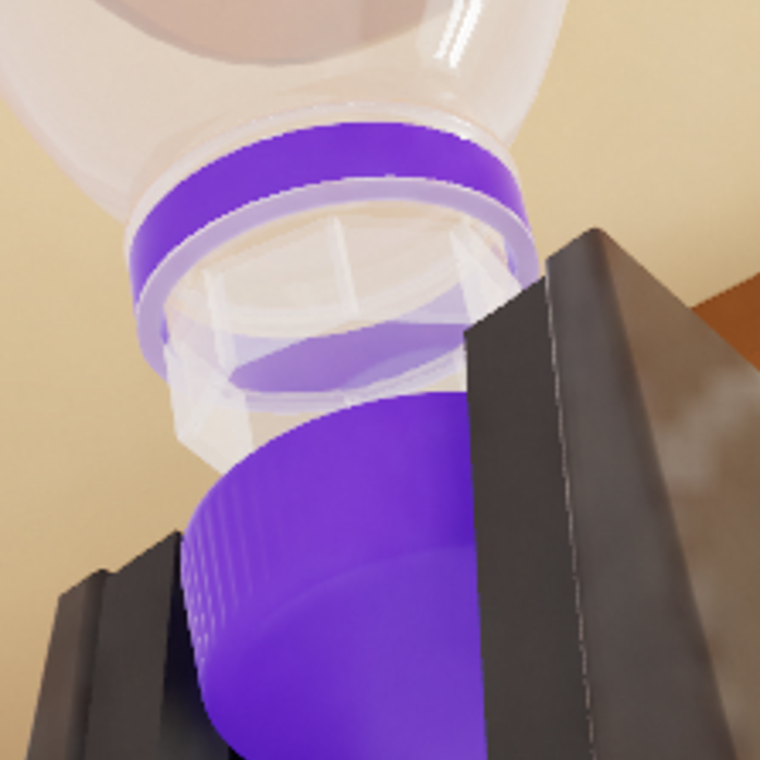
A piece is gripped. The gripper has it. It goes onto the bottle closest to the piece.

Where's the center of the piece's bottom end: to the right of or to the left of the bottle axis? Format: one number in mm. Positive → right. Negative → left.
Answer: 1.5
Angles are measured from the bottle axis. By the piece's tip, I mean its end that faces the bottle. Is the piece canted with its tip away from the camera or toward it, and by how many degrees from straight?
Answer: Tip away from the camera, 9°
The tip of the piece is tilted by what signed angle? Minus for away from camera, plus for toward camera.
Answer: -9°
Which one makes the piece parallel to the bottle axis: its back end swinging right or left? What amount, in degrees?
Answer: 1 degree right
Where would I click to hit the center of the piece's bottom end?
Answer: (408, 534)
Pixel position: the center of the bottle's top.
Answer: (360, 405)
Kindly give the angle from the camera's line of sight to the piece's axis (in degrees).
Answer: 55
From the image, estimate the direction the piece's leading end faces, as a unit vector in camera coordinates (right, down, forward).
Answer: [-0.18, -0.69, 0.70]
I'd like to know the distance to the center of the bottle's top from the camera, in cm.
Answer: 18.0 cm
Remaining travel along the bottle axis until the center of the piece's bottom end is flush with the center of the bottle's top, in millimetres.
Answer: 11.0 mm
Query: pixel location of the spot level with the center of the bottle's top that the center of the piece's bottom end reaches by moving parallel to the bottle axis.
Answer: (381, 402)
